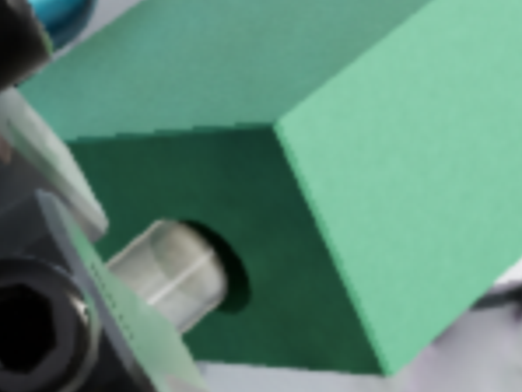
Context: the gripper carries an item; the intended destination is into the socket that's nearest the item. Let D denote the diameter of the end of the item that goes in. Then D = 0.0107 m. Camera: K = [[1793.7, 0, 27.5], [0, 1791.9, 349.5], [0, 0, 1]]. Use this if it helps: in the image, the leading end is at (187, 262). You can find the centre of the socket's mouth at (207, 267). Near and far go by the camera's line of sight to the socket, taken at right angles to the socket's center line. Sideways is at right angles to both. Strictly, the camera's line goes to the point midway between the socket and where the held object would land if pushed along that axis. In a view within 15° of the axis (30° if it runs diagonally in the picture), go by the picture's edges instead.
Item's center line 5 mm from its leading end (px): (156, 288)
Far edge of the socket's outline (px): (184, 285)
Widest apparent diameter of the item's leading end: 101 px
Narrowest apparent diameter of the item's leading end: 54 px
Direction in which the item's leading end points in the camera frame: [0.69, -0.57, 0.45]
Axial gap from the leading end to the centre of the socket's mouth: 2.9 mm
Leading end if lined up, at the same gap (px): (190, 281)
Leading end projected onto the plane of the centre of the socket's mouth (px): (205, 247)

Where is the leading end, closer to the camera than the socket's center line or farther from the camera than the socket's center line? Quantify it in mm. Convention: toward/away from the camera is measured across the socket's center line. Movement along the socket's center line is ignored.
Closer, 2.1 mm

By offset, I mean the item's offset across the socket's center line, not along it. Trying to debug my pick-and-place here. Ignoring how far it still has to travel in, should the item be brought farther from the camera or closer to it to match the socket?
Farther

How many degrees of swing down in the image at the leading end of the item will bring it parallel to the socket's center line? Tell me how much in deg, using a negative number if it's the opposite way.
+1.1

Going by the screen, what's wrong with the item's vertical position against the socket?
It's high

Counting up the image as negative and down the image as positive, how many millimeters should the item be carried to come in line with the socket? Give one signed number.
+1.8 mm

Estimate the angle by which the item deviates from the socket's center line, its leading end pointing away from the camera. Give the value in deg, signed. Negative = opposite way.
+0.1
